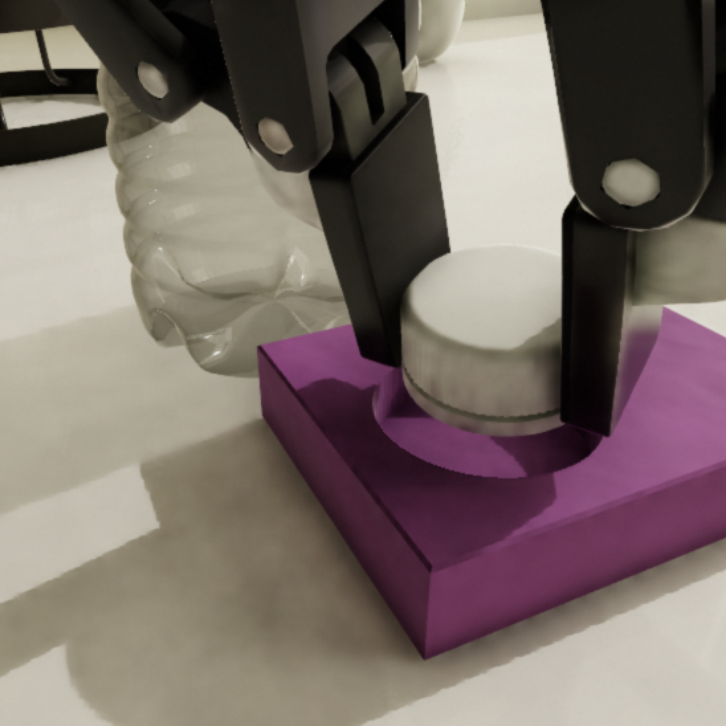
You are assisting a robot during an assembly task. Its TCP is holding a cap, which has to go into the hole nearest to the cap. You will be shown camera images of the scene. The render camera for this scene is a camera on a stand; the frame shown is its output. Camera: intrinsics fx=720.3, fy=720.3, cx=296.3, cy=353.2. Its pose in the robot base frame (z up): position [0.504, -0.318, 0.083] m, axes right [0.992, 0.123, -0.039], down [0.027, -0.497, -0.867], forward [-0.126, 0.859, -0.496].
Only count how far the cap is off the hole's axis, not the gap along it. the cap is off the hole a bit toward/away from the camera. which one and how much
away, 2.4 mm

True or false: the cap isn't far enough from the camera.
False

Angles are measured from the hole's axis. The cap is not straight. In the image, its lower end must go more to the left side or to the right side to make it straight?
left

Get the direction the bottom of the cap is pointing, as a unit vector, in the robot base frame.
[0.08, 0.17, -0.98]

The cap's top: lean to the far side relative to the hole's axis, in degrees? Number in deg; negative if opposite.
-10

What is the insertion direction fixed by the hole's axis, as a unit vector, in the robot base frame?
[0.00, 0.00, -1.00]

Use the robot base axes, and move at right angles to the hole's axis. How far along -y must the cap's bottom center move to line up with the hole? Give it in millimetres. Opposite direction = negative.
+2.1

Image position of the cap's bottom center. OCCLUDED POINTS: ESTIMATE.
(498, 368)

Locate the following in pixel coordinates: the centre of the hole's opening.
(485, 405)

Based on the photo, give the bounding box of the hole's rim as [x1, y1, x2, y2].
[372, 350, 605, 477]

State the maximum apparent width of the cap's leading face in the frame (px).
197 px

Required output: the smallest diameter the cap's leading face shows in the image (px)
124 px

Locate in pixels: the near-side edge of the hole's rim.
(476, 475)

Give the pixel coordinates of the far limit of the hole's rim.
(491, 351)

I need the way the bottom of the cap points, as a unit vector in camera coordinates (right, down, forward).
[0.13, 0.77, 0.62]

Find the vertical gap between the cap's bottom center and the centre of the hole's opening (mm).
5.7 mm

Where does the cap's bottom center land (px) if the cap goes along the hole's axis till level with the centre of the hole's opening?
(494, 398)
